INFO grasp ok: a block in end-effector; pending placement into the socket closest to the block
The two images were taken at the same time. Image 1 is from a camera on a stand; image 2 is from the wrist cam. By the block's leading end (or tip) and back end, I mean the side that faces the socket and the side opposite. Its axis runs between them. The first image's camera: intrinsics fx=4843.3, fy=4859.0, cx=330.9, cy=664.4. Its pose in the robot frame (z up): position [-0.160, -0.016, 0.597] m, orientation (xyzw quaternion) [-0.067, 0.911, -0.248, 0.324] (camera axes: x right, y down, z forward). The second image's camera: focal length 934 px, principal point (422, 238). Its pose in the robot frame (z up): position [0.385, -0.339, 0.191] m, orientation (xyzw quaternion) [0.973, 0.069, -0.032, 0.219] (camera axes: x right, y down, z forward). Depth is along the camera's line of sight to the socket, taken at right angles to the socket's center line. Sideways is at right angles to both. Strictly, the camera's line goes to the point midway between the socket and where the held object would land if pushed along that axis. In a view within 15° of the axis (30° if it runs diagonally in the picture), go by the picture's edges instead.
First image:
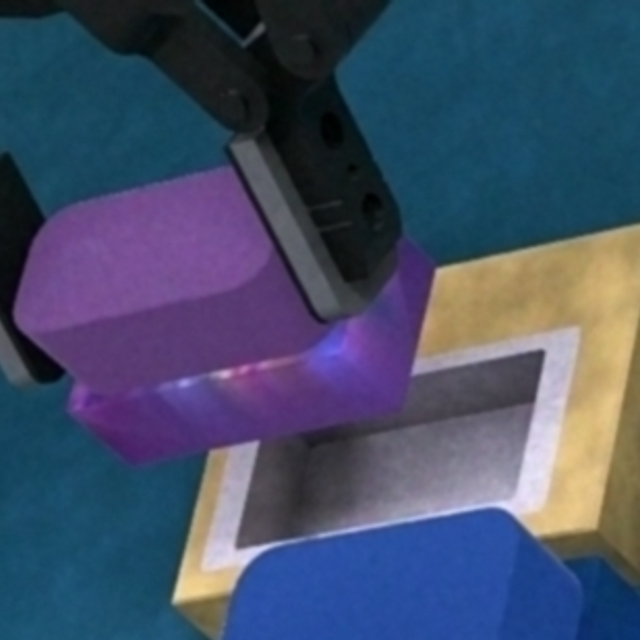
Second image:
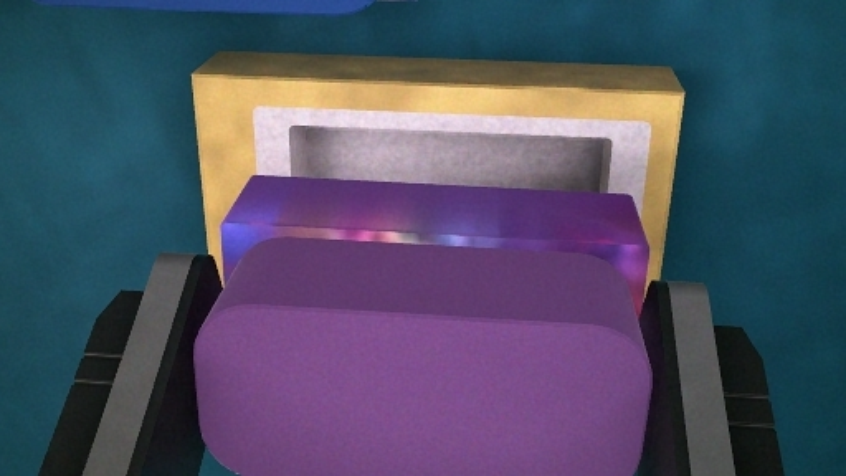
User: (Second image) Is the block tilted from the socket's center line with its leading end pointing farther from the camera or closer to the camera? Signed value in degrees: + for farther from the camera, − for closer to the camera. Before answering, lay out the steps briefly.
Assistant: If it were straight, the block would be seen about 27° from end-on
It's seen about 27° from end-on
Its back end leans 27 - 27 = 0°
So: 0
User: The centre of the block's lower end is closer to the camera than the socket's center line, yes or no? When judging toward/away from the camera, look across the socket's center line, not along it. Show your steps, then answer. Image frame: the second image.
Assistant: The second image: leading end at (436, 271), socket at (446, 208)
The first image: leading end at (280, 365), socket at (388, 450)
Let g be the gap along the axis, d the offset away from the second image's camera, and s the offset to the right in the second image
s ≈ 0.2 mm
In the second image it looks 10.7 mm out along the axis: 0.4 g + 0.92 d = 10.7
In the first image it looks 24.2 mm out along the axis: 0.76 g + 0.37 d + 0.54 s = 24.2
Solving: g = 33.0 mm, d = -2.7 mm
So: Yes
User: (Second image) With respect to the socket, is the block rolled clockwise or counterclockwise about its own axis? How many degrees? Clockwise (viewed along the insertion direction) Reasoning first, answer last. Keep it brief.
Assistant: Across its leading end, its midline runs from (253, 260) to (623, 282)
Matched to the socket, that would run from (253, 263) to (623, 279)
So it's rolled about 1° clockwise
So: 1° clockwise
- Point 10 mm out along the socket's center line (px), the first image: (357, 421)
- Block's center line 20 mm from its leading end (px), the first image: (214, 305)
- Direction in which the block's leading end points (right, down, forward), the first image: [0.57, 0.49, 0.66]
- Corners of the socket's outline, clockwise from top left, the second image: (288, 124), (613, 138), (598, 288), (295, 271)
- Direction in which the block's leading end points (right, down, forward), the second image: [0.07, -0.42, 0.91]
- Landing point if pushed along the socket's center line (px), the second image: (449, 195)
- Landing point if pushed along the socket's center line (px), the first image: (382, 463)
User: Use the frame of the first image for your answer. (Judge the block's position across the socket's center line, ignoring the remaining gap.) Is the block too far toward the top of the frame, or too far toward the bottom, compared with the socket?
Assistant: Too far toward the bottom
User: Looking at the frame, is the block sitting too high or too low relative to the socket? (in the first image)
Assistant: Too low
